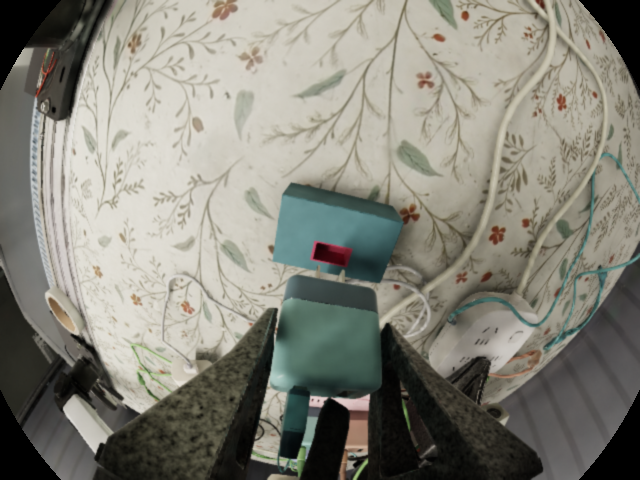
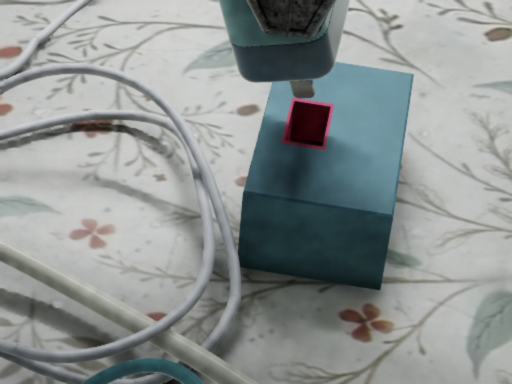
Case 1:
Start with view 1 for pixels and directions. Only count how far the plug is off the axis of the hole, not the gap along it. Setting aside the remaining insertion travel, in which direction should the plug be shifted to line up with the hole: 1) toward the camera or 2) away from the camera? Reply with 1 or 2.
1
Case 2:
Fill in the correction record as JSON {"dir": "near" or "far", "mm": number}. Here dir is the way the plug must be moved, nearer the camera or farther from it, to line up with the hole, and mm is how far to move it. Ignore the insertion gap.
{"dir": "near", "mm": 1.1}
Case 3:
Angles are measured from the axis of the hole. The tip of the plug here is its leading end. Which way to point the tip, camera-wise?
Away from the camera.
